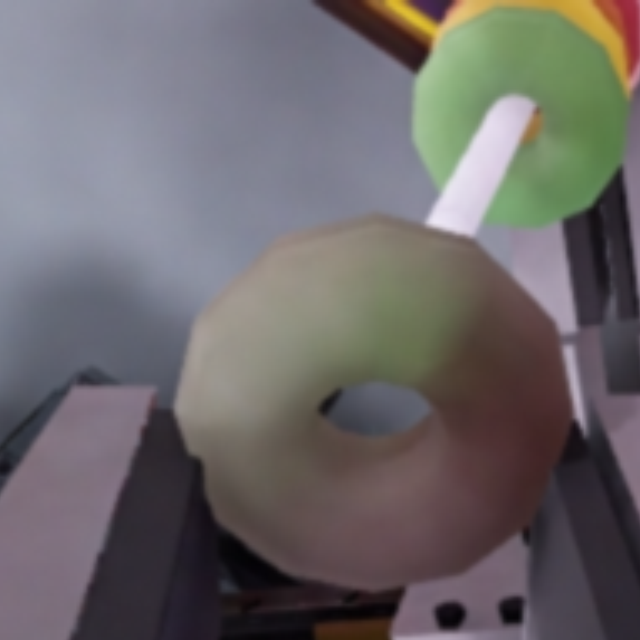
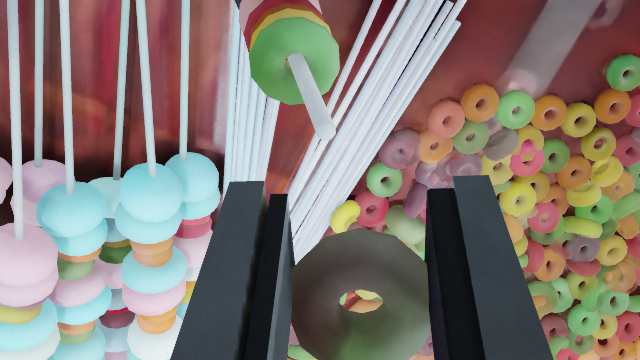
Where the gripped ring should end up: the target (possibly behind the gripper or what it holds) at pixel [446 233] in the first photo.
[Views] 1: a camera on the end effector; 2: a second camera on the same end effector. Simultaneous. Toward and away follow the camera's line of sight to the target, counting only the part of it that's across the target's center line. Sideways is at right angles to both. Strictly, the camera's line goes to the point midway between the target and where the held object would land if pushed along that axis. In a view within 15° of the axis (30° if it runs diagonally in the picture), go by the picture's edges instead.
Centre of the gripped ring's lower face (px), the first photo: (374, 367)
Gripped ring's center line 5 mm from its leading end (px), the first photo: (375, 424)
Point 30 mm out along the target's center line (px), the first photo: (341, 414)
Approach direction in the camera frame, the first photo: [0.21, -0.53, 0.82]
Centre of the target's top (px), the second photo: (327, 132)
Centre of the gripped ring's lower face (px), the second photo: (361, 285)
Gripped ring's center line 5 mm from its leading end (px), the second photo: (361, 306)
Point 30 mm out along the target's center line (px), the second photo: (372, 234)
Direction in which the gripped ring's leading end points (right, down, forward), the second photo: [0.05, -0.37, 0.93]
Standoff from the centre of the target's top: 0.0340 m
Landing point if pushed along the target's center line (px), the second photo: (313, 159)
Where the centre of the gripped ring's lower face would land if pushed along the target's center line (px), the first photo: (488, 168)

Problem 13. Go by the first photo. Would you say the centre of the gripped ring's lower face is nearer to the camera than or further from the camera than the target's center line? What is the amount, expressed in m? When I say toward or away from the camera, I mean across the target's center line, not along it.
0.0052 m nearer

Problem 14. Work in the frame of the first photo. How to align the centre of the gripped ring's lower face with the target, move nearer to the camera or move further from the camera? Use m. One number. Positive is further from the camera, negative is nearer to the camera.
0.0052

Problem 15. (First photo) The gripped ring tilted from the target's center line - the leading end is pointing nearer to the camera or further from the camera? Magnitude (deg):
2 degrees nearer

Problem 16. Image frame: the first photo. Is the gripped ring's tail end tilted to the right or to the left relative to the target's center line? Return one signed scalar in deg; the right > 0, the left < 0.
15

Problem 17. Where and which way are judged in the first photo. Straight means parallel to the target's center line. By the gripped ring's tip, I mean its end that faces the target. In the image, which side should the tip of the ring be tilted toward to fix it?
Right

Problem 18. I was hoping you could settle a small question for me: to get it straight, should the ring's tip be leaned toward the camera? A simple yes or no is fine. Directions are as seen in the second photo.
Yes

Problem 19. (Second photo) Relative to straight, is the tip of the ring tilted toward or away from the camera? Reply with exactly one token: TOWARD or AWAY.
AWAY
